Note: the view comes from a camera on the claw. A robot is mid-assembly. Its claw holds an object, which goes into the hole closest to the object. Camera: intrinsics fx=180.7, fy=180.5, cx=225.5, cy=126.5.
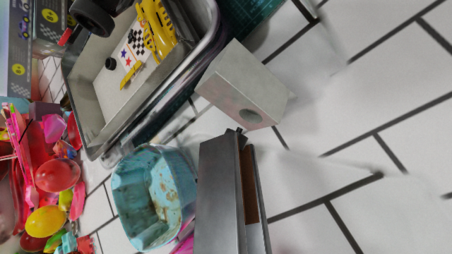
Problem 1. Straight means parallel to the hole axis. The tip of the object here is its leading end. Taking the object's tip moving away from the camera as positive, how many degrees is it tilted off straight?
-17°
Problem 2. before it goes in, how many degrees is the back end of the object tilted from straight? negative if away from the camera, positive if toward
-17°
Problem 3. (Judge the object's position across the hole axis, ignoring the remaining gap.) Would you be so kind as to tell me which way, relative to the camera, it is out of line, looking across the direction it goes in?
Toward the camera
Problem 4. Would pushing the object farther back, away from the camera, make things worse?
No
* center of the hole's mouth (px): [250, 116]
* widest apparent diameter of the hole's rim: 25 px
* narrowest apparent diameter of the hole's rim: 12 px
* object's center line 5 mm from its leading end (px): [237, 134]
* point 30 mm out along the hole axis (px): [235, 153]
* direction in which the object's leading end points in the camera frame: [0.45, -0.89, 0.12]
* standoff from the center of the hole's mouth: 12.8 mm
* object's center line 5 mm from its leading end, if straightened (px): [237, 134]
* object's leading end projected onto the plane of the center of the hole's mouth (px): [246, 113]
